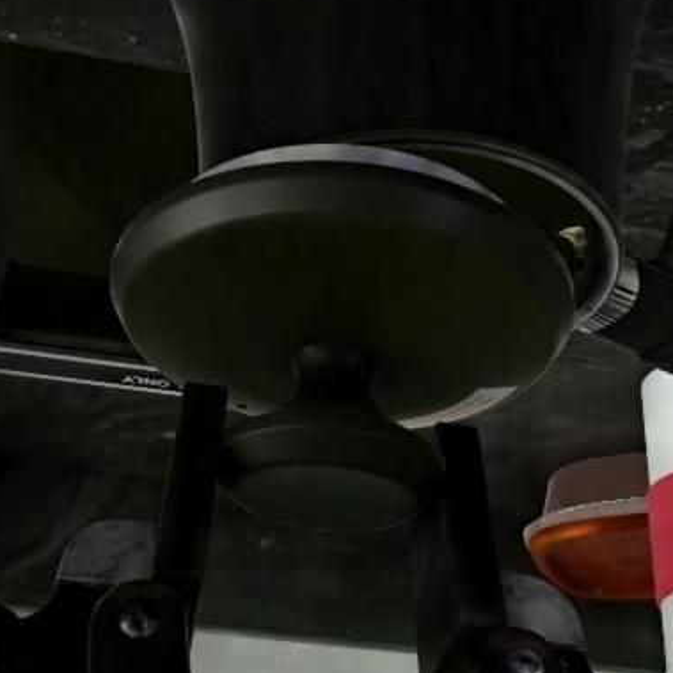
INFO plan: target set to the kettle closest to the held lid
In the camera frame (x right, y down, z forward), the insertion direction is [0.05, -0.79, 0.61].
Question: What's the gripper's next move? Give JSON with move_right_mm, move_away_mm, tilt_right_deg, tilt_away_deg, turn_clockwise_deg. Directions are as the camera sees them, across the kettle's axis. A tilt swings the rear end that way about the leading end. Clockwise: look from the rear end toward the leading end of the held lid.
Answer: {"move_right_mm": 12.4, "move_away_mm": 8.9, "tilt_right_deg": 1, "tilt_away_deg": -1, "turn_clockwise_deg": 0}
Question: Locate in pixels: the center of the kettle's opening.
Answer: (408, 276)
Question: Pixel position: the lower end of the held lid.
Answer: (343, 262)
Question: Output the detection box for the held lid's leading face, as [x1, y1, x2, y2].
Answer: [160, 142, 531, 349]
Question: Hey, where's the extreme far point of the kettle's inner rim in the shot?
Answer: (401, 368)
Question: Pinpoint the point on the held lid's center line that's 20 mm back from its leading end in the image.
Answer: (336, 358)
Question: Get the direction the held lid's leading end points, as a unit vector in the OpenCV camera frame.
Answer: [0.07, -0.80, 0.60]
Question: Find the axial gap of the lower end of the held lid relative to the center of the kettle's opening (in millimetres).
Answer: 3
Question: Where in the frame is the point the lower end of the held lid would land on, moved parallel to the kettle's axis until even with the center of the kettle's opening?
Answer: (344, 249)
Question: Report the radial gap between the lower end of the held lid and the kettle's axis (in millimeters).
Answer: 15
